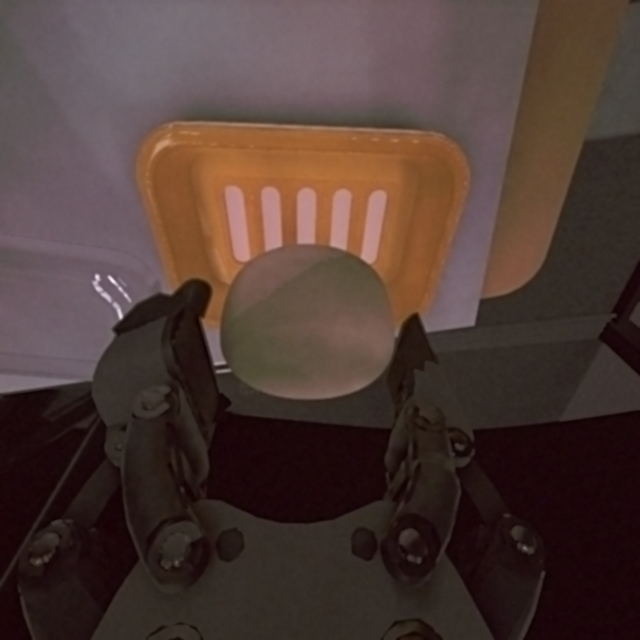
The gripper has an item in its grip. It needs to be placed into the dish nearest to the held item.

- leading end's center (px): [308, 301]
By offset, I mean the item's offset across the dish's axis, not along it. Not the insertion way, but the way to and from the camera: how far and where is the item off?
14.8 mm too far from the camera
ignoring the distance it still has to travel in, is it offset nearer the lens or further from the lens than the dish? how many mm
further from the lens, 14.8 mm
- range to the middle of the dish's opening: 14.2 cm
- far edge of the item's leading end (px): [309, 342]
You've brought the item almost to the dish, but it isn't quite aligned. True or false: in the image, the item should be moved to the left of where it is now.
True
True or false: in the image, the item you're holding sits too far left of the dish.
False
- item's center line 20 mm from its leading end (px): [308, 339]
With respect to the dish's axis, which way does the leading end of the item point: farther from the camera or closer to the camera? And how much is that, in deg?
13° closer
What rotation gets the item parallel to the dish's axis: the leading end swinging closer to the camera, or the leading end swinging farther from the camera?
farther
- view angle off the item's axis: 48°
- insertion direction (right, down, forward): [-0.03, -0.63, 0.78]
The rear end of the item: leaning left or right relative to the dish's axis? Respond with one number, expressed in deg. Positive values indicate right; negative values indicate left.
-1
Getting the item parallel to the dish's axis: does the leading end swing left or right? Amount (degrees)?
1° left
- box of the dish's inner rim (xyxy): [138, 143, 468, 324]
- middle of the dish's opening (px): [306, 252]
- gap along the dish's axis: 0.0163 m
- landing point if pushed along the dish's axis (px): [308, 281]
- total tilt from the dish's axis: 13°
